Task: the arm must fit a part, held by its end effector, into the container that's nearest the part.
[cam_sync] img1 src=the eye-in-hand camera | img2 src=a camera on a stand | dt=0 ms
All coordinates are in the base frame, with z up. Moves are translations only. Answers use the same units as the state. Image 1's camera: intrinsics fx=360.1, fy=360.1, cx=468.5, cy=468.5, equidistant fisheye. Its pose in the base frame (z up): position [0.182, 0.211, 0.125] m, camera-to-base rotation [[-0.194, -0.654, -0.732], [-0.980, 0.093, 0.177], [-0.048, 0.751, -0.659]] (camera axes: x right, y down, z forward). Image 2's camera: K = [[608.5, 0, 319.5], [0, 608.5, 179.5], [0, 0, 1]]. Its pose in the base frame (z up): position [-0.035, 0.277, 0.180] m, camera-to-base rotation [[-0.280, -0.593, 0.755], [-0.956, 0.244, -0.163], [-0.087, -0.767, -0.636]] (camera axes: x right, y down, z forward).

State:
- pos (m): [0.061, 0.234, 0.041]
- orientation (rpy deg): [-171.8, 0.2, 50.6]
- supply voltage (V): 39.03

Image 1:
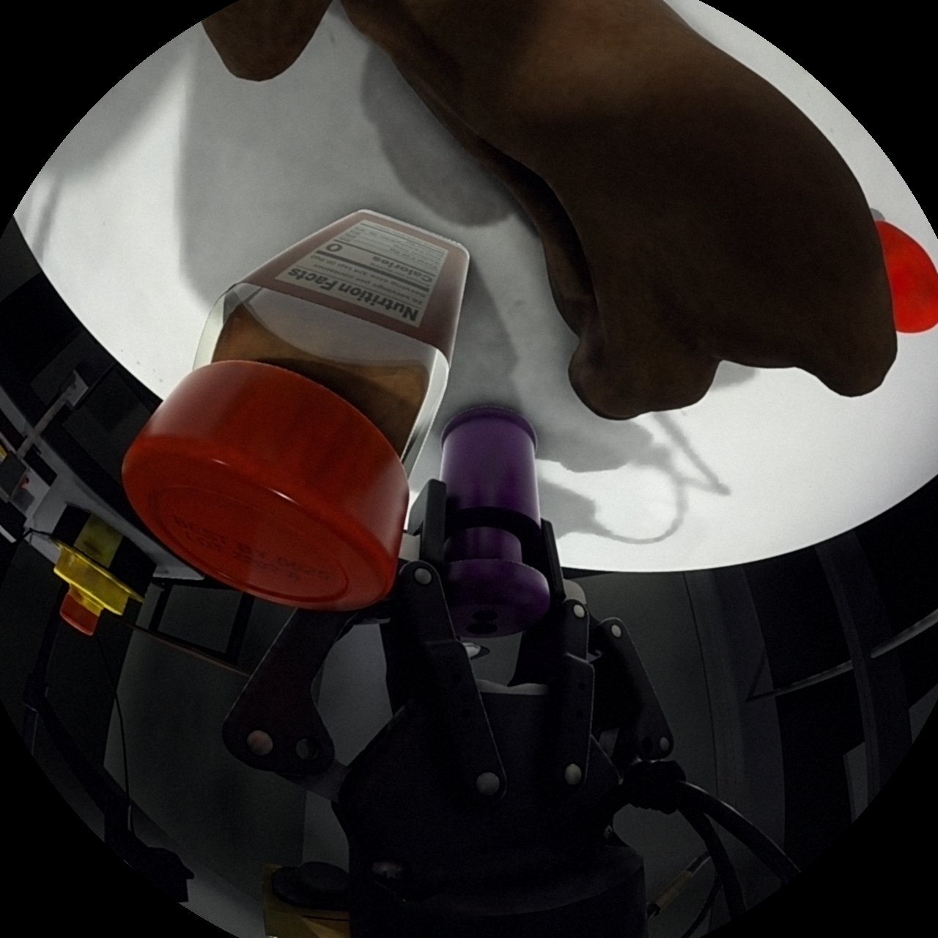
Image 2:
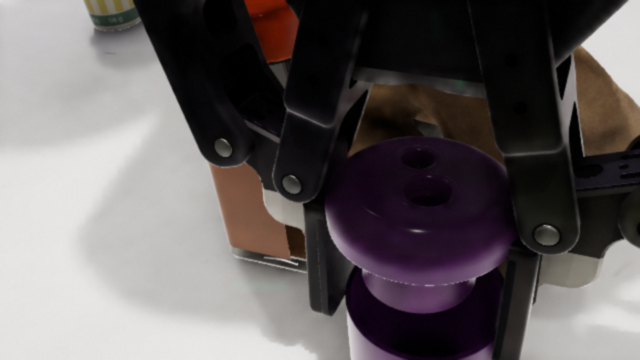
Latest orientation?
[-171.8, 0.2, 50.6]
